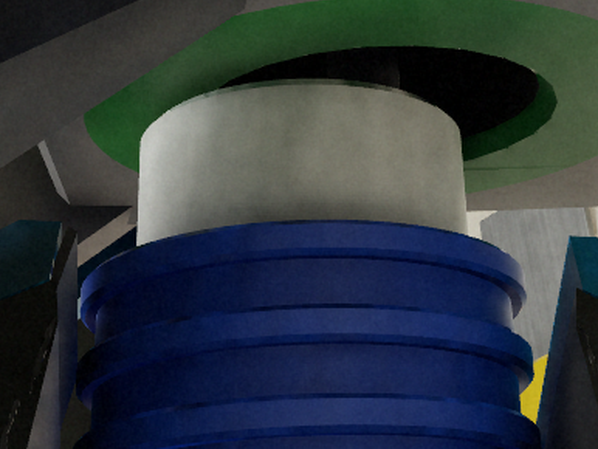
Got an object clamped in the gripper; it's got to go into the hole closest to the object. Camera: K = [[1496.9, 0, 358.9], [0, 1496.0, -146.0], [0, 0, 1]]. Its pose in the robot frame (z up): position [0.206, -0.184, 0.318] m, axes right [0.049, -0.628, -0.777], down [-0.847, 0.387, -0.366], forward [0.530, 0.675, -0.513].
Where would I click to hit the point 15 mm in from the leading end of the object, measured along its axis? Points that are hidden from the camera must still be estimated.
(304, 285)
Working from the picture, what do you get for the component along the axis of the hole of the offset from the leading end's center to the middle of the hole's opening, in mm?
1.3
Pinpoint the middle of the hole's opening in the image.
(374, 114)
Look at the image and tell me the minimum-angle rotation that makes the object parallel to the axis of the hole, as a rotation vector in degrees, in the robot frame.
[0, -2, 0]
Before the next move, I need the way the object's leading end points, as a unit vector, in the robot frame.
[1.00, 0.04, 0.08]
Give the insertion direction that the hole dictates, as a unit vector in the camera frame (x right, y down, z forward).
[-0.06, -0.86, 0.50]
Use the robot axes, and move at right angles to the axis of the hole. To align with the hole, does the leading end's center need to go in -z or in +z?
-z
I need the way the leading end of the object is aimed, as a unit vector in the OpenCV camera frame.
[-0.04, -0.86, 0.52]
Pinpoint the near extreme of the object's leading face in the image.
(293, 74)
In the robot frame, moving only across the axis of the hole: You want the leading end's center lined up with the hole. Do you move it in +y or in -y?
-y
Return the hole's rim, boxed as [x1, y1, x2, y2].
[201, 47, 544, 169]
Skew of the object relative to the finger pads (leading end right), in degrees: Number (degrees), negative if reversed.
-1
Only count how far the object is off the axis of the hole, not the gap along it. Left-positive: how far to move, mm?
-7.5 mm
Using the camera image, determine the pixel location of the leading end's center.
(301, 136)
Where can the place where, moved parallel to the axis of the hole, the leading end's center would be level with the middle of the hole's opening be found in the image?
(300, 124)
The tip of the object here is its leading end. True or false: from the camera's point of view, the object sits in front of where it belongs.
False
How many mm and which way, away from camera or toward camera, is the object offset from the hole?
1.4 mm away from the camera.
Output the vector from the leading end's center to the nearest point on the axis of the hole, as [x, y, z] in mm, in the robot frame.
[0.8, -5.8, -4.9]
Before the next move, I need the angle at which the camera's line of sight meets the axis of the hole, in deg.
70
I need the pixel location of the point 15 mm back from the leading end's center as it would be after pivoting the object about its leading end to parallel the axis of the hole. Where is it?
(307, 286)
